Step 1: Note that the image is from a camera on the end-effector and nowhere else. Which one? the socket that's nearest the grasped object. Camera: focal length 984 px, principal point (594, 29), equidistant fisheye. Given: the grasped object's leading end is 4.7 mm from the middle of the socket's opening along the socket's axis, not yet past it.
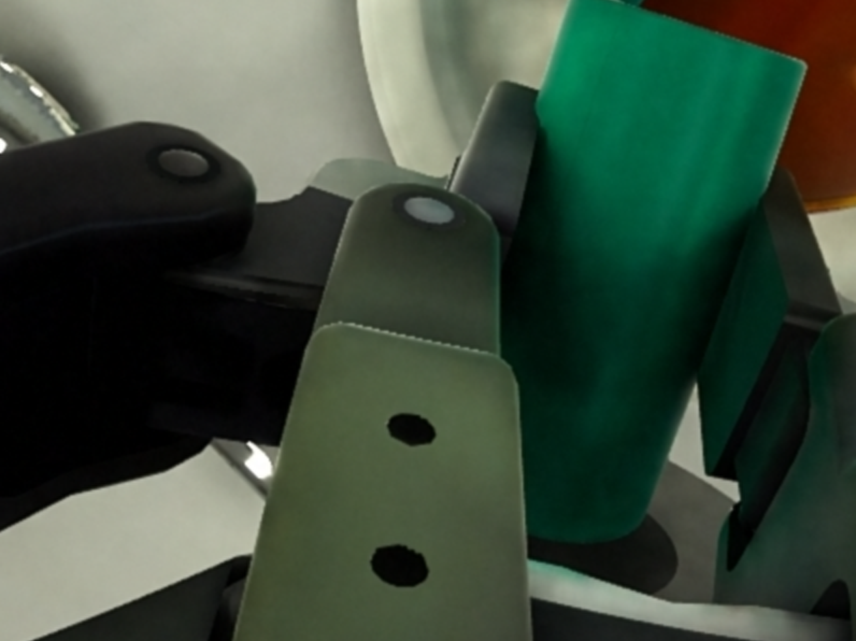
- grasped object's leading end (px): (536, 480)
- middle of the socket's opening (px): (558, 525)
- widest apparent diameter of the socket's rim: 251 px
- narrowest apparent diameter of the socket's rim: 121 px
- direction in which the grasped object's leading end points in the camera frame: [-0.31, 0.95, 0.03]
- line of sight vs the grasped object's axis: 62°
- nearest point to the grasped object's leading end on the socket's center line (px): (570, 495)
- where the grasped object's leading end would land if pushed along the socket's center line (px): (525, 510)

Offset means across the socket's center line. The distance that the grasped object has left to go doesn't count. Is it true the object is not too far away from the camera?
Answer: No
